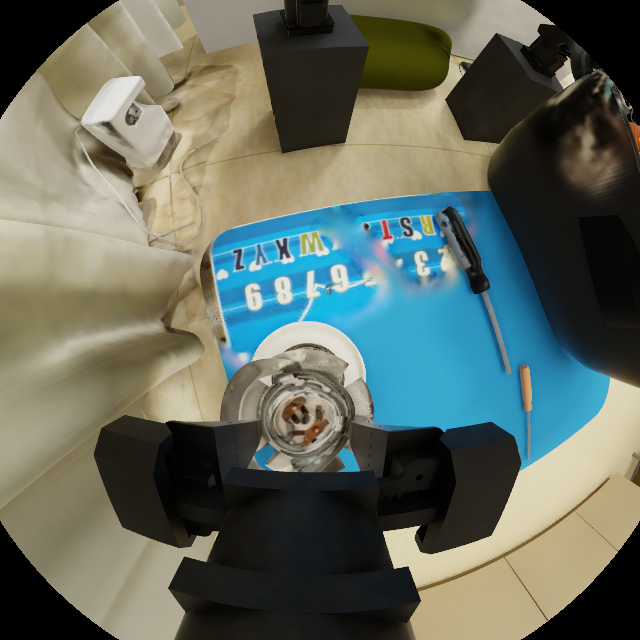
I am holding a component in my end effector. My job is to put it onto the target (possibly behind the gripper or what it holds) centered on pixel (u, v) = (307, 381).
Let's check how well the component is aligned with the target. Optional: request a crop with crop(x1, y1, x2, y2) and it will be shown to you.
crop(200, 260, 460, 520)
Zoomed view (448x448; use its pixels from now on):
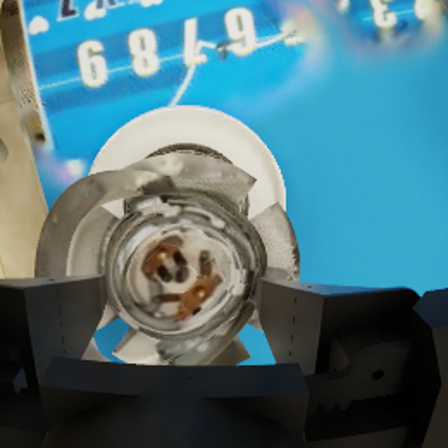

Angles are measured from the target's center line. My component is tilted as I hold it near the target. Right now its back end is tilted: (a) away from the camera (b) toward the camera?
b

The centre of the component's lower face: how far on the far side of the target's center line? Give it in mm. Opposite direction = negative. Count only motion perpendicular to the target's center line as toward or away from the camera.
10

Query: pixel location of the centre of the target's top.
[184, 209]

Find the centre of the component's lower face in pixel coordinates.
[181, 271]

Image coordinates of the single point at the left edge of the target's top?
[83, 203]

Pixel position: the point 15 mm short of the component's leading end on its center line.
[180, 280]

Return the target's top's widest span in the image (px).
202 px

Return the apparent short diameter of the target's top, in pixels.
189 px

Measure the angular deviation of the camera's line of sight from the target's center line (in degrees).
20°

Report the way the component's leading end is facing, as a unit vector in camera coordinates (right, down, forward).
[-0.03, 0.12, 0.99]

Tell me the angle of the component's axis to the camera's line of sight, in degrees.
15°

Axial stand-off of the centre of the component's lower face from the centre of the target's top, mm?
Unclear at this size: about 45 to 69 mm. A closer look would settle it.

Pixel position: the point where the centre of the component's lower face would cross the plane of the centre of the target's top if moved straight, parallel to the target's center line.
[183, 226]

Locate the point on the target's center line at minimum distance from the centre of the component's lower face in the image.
[183, 250]

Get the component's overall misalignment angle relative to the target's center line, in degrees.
13°
